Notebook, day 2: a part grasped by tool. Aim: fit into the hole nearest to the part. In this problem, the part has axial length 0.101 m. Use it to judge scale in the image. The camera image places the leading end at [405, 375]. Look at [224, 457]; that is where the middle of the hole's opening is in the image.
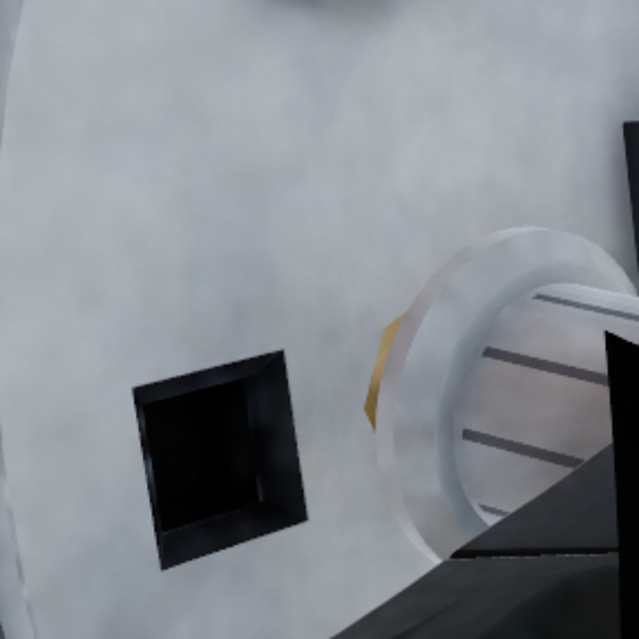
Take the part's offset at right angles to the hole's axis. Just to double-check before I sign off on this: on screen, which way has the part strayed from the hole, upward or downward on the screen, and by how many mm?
Upward, 8.2 mm
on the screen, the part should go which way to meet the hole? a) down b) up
a
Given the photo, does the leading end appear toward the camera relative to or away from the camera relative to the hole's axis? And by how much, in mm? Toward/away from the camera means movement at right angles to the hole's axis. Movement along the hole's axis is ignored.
5.9 mm away
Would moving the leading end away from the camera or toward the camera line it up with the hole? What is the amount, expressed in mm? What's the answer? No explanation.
5.9 mm toward
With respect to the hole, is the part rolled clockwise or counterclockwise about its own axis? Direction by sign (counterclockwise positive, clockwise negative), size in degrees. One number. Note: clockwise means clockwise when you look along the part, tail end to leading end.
-22
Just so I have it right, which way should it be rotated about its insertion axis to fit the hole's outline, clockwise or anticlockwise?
Anticlockwise
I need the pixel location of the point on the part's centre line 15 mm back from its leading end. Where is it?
[533, 407]
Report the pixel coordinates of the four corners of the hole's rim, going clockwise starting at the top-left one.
[138, 392], [280, 355], [303, 517], [165, 564]
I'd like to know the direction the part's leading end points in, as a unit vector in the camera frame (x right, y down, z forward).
[-0.72, -0.15, 0.68]
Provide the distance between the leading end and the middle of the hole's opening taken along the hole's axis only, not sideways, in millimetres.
14.8
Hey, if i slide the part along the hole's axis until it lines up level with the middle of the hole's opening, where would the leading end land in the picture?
[291, 367]
